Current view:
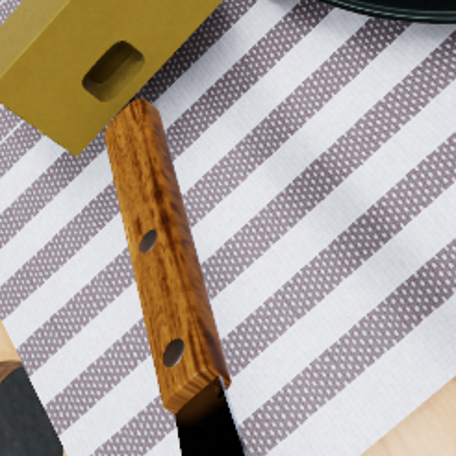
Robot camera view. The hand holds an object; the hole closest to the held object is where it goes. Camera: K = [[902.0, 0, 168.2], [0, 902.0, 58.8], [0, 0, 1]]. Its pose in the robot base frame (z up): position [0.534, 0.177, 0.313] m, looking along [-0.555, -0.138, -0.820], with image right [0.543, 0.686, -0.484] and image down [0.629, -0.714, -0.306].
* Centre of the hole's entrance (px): [113, 71]
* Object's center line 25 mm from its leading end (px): [143, 169]
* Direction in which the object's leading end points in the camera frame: [-0.18, -0.49, 0.86]
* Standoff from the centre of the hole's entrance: 18.6 mm
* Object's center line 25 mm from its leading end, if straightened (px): [147, 160]
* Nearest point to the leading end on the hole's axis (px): [124, 97]
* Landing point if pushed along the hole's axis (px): [118, 90]
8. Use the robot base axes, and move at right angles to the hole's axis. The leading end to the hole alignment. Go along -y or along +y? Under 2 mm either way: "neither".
+y
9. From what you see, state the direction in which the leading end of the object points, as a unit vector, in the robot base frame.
[-0.88, 0.11, -0.47]
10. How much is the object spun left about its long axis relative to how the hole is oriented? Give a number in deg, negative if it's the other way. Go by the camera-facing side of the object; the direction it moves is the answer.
1
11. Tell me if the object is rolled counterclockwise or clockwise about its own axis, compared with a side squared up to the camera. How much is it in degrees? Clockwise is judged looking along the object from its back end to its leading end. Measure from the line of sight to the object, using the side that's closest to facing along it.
35° counterclockwise
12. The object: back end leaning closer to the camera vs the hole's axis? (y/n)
No
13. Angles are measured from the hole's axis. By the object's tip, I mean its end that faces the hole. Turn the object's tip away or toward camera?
away
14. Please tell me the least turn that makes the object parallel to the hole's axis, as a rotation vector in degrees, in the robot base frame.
[-3, -2, 5]
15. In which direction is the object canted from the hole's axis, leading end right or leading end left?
Right
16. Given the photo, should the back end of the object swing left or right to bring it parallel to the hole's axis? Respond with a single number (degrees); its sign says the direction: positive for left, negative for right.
-5
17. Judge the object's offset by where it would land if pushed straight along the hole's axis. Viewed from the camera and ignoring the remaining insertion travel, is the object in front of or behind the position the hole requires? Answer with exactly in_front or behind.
behind
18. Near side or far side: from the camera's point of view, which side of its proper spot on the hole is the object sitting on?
Far side
